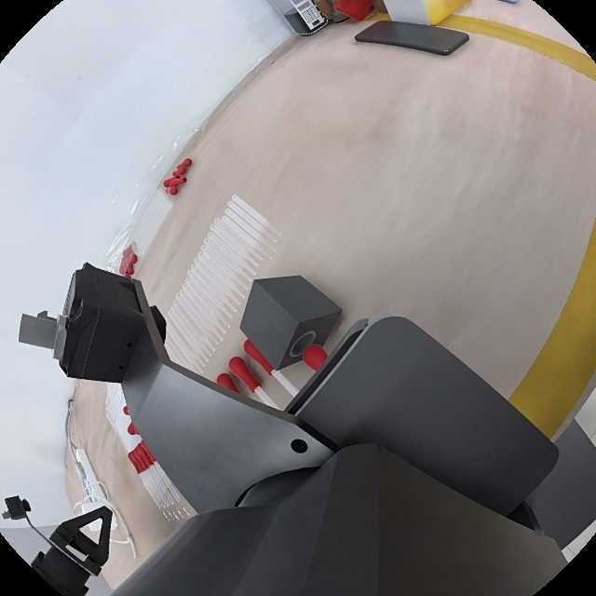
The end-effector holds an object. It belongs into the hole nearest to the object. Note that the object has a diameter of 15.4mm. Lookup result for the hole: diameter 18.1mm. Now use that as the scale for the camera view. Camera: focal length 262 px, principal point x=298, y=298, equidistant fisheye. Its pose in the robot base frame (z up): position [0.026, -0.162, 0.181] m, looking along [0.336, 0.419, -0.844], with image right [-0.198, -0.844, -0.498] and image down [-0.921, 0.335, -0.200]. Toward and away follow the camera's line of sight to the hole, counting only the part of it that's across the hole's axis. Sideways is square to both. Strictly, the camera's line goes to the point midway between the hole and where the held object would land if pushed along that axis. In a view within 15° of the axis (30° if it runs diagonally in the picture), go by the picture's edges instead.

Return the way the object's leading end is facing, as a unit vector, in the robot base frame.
[0.81, 0.58, -0.10]
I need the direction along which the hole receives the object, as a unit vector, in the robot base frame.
[0.82, 0.57, 0.00]
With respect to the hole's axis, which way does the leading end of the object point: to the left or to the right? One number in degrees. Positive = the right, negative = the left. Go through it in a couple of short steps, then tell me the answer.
Leading end at x=306, y=348
10 mm back along its center line: x=316, y=358
If it were straight, that would be at x=317, y=358
The difference has a component of 0.3 px to the left
At about 1.55 px/mm, that's 0.3 / 1.55 = 0.2 mm
Its back end leans asin(0.2 / 10) = 1° that way, so its leading end points to the right
So: +1
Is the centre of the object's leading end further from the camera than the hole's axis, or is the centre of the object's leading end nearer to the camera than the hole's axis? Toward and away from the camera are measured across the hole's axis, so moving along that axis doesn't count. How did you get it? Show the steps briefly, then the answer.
Leading end at x=306, y=348, hole at x=303, y=344
Gap along the axis ≈ 0.9 mm
Pushed straight in, it lands at x=306, y=347
Its miss has a component of 4.3 px further from the camera
Scale that way ≈ 0.59 px/mm
Offset = 4.3 / 0.59 = 7.3 mm
So: further
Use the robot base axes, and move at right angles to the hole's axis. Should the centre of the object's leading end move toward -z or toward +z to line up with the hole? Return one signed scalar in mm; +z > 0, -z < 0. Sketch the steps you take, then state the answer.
Move to the right ≈ 0.2 mm, along [0.54, -0.78, -0.31]
Move further from the camera ≈ -7.3 mm, along [-0.17, 0.25, -0.95]
z: 0.2 × -0.31 + -7.3 × -0.95 = 6.9 mm
So: +6.9
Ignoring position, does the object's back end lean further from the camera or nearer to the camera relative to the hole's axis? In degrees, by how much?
nearer, 6°
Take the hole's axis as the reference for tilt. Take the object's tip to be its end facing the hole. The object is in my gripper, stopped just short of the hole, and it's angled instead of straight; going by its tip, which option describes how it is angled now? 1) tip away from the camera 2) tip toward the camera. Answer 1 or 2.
1
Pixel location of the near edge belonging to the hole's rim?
x=298, y=340
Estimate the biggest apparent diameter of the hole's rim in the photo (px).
28 px
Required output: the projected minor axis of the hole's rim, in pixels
11 px
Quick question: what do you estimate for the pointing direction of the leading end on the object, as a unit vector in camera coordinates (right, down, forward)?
[-0.60, -0.53, 0.60]
